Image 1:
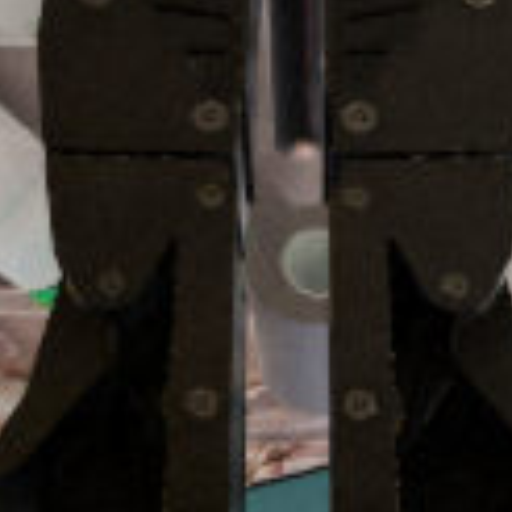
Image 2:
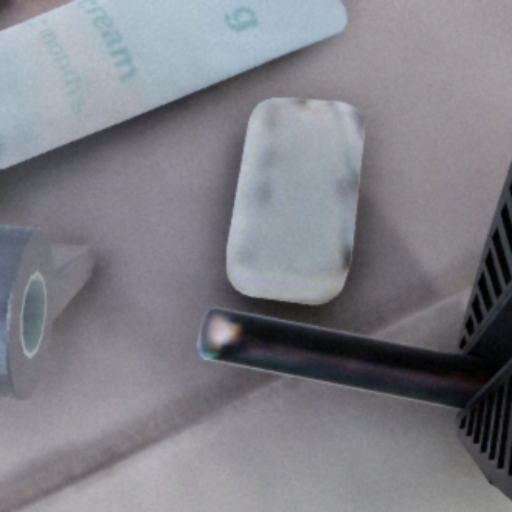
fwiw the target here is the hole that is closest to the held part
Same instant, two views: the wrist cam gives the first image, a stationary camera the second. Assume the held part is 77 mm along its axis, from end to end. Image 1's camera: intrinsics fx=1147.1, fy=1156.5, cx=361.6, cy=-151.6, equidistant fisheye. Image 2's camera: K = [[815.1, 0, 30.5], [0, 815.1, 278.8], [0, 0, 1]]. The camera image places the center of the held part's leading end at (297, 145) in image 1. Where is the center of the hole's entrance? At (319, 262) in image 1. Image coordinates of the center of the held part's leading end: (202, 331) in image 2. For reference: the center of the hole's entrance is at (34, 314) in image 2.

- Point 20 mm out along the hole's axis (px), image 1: (316, 208)
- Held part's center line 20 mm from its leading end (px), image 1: (295, 65)
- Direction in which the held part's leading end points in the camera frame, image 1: [-0.01, 0.91, 0.42]
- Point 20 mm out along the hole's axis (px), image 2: (141, 325)
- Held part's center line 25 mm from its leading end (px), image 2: (336, 357)
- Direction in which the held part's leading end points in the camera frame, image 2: [-0.98, -0.19, 0.09]
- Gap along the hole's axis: 30 mm
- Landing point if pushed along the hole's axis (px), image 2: (45, 315)
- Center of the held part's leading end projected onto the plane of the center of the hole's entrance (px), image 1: (303, 231)
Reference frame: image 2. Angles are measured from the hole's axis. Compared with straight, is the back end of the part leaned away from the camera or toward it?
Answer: Away from the camera
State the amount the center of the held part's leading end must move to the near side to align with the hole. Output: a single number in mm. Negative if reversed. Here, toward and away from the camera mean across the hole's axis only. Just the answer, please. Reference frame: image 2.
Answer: 9
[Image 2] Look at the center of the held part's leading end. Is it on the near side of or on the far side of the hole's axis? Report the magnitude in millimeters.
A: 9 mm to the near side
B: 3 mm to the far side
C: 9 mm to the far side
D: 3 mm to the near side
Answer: C
